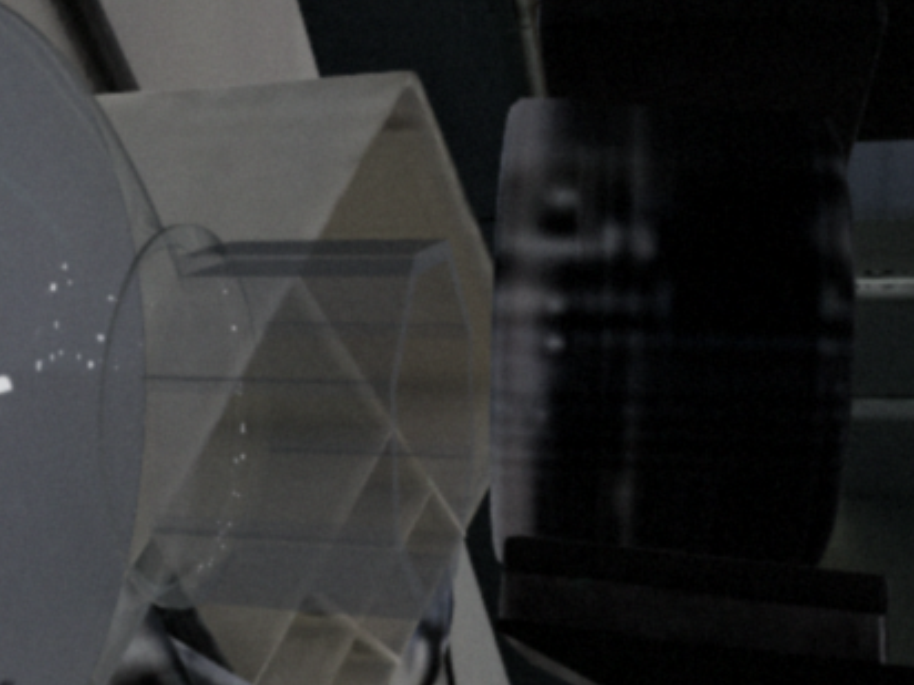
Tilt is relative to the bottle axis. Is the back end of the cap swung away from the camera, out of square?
Yes
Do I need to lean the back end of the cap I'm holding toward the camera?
Yes.
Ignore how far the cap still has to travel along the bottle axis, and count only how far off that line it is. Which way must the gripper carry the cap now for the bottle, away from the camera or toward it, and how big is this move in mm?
Toward the camera, 2 mm.
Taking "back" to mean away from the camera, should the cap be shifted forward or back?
forward
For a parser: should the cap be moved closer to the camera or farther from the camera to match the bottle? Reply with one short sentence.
It should be moved closer to the camera.
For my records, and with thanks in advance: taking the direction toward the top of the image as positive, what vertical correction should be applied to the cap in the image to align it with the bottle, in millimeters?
-6 mm
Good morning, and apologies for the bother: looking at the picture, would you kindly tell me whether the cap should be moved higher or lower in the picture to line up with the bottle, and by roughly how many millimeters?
Lower, by 6 mm
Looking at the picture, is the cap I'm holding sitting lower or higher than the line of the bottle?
higher
